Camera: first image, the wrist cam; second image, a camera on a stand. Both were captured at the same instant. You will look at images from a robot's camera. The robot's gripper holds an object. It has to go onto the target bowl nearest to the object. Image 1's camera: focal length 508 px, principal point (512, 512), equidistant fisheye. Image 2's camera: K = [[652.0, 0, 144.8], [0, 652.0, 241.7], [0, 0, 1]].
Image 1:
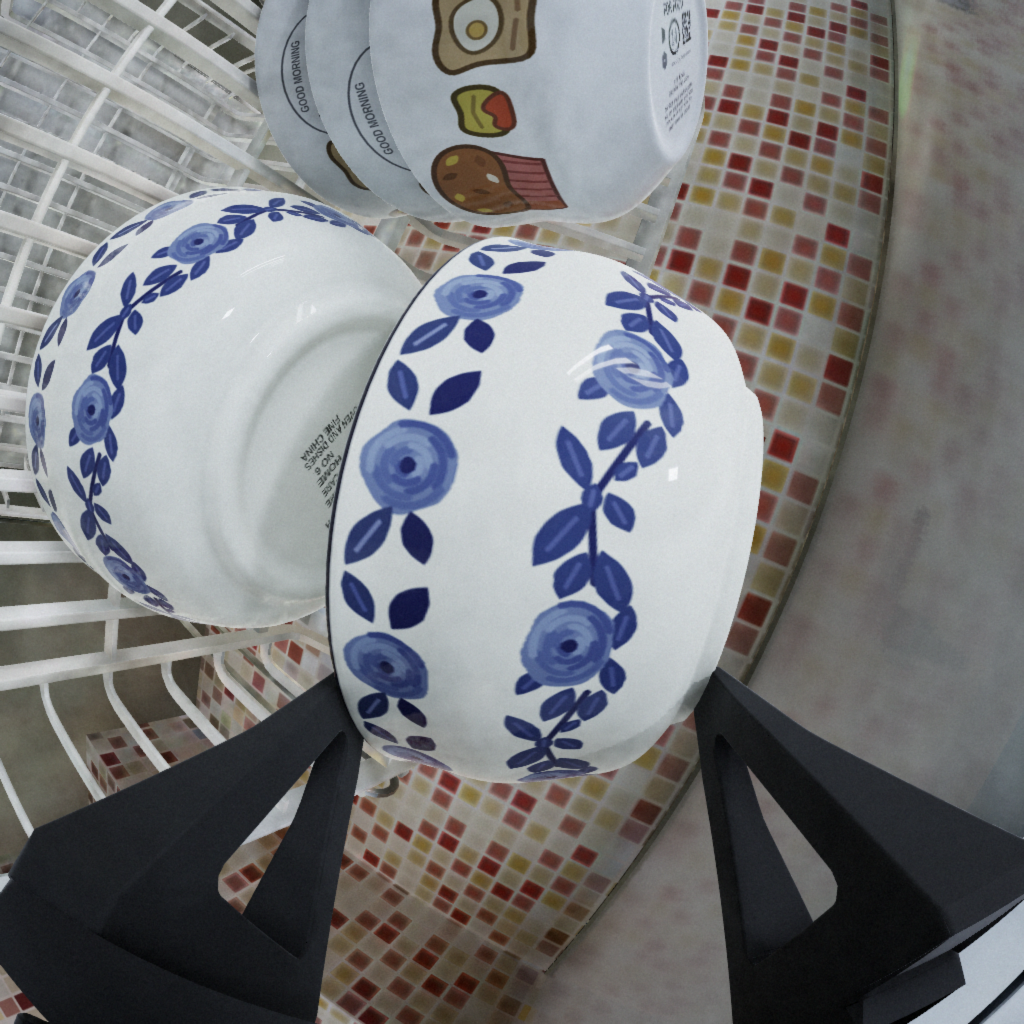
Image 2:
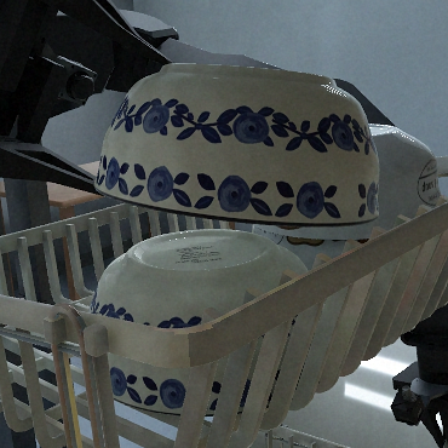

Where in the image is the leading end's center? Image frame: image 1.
(491, 507)
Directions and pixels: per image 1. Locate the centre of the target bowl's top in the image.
(354, 458)
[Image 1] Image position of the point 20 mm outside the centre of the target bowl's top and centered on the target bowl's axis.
(407, 482)
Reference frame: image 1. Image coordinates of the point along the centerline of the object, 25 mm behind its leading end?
(572, 525)
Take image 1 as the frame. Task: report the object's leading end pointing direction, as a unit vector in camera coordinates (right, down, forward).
[-0.93, -0.21, 0.30]
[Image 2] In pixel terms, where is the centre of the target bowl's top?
(200, 248)
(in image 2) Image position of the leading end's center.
(232, 199)
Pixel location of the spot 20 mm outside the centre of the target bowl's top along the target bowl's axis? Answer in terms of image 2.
(198, 215)
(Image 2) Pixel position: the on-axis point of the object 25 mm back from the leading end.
(237, 153)
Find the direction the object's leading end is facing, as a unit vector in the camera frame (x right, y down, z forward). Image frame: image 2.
[-0.09, 0.97, 0.21]
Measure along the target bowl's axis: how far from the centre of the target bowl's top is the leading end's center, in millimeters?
33.0 mm
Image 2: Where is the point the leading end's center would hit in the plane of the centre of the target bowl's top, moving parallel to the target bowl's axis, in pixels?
(235, 255)
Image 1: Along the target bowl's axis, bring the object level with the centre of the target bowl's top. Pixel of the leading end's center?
(406, 471)
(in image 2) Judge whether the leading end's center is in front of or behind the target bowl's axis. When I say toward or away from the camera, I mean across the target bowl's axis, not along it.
In front
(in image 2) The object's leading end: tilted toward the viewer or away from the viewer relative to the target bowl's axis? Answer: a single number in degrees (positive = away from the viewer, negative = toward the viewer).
-4
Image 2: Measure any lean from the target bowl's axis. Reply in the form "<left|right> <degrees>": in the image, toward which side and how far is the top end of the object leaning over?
right 9
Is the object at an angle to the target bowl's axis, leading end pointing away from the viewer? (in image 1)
No
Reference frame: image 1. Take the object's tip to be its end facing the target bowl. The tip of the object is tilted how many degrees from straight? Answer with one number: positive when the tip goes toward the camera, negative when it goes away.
+3°
